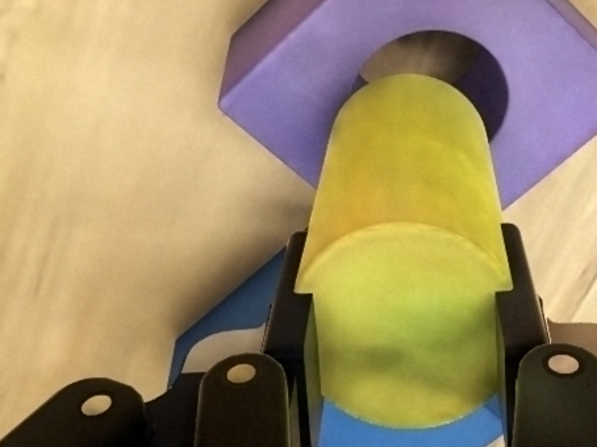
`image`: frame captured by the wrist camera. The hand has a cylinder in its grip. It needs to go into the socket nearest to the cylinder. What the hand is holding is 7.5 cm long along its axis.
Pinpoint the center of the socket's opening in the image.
[429, 102]
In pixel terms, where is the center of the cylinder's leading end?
[408, 147]
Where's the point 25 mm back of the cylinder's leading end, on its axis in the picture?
[407, 193]
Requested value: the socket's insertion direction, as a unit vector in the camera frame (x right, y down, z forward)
[-0.03, -0.38, 0.93]
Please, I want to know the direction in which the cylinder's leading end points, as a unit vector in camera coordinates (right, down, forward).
[0.07, -0.24, 0.97]
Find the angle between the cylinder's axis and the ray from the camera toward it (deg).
23
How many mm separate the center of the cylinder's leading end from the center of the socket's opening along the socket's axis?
7.1 mm
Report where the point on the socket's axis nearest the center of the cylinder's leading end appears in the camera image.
[433, 116]
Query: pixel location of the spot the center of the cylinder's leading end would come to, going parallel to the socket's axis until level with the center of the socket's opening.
[405, 132]
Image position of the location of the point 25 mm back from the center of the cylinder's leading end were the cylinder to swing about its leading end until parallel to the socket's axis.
[418, 208]
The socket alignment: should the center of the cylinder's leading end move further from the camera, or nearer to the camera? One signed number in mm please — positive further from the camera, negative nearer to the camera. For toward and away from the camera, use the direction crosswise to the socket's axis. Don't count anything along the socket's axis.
-7.1
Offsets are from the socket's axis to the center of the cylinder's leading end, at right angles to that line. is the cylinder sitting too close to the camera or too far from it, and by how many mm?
too far from the camera, 7.1 mm
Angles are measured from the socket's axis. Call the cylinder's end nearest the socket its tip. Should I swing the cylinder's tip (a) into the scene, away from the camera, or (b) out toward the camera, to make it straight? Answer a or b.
b
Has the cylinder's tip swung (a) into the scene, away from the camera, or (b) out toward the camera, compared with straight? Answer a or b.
a
